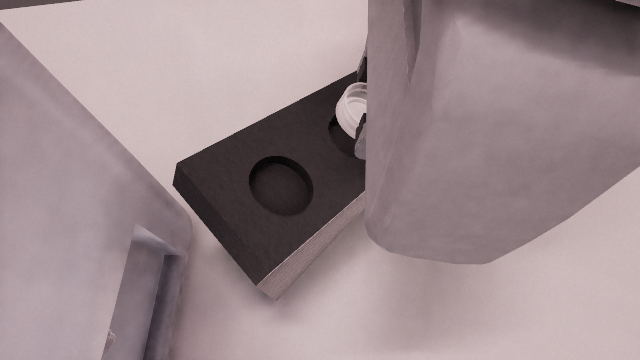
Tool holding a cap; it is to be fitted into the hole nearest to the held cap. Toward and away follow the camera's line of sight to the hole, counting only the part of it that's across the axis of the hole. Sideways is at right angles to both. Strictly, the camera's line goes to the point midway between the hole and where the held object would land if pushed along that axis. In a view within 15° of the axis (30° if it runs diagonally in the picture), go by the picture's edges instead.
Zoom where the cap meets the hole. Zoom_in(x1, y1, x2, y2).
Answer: zoom_in(300, 70, 400, 170)
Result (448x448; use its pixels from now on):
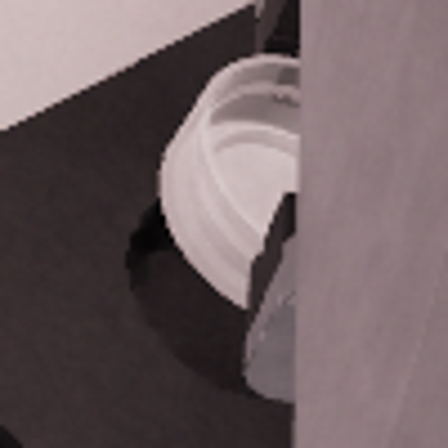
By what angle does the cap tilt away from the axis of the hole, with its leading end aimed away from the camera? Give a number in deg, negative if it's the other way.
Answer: 0
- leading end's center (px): (271, 223)
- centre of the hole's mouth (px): (242, 292)
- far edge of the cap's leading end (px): (324, 159)
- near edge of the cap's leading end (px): (214, 292)
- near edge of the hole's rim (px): (184, 364)
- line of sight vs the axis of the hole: 46°
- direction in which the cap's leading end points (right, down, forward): [-0.41, 0.46, 0.79]
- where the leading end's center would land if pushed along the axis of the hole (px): (224, 282)
